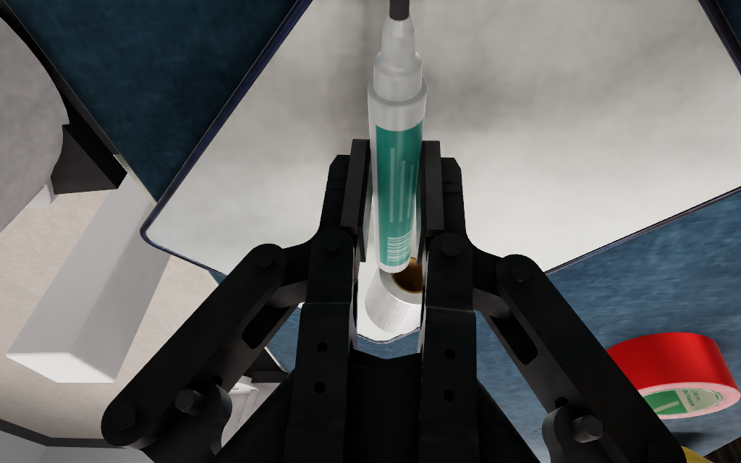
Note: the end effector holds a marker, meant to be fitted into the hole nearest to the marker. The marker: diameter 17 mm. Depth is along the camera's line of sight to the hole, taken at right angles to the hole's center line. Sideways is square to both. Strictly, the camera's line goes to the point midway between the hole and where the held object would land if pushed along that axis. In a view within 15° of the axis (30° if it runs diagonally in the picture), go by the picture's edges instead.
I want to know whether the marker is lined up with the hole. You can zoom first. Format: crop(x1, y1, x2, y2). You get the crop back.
crop(310, 150, 470, 310)
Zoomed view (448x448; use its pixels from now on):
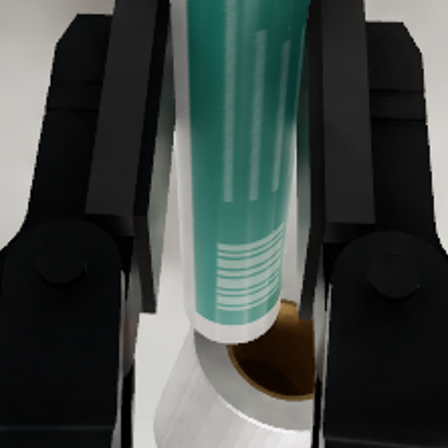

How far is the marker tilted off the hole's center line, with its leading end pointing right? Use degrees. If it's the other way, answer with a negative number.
+10

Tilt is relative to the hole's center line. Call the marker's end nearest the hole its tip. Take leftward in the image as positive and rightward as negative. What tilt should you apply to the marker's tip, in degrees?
10°

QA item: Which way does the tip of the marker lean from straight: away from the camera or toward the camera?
The tip leans 13° away from the camera.

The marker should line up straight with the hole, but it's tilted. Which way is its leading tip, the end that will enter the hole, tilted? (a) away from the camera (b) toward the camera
a

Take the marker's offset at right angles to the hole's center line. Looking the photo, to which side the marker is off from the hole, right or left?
Left

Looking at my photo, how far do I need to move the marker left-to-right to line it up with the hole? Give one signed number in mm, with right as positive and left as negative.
+12.0 mm
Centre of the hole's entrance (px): x=284, y=348
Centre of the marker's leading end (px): x=231, y=300
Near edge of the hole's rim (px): x=265, y=388
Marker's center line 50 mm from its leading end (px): x=236, y=135
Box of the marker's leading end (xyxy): [183, 258, 280, 344]
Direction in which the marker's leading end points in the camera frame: [0.03, 0.51, 0.86]
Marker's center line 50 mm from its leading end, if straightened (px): x=322, y=104
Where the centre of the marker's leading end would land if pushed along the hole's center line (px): x=221, y=323
